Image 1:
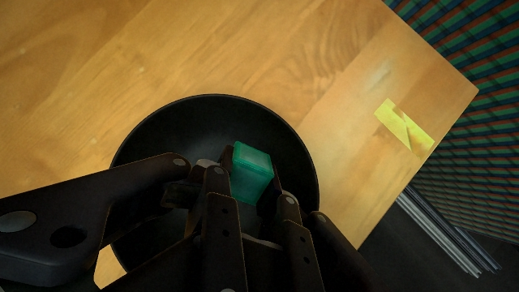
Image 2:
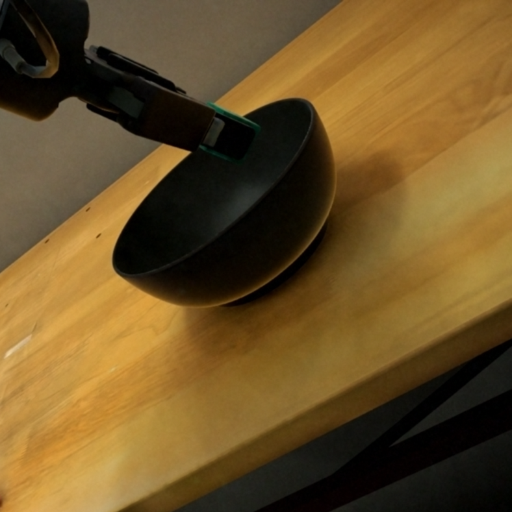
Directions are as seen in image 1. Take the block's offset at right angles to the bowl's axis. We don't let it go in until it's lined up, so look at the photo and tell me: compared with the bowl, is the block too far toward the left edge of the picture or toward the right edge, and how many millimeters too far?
Toward the right edge, 24 mm
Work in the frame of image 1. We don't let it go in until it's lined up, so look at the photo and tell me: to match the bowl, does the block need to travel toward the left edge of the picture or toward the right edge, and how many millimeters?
Toward the left edge, 24 mm
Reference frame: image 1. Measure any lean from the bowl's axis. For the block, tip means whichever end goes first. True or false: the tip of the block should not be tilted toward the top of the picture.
True
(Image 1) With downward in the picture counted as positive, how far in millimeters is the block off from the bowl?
-29 mm
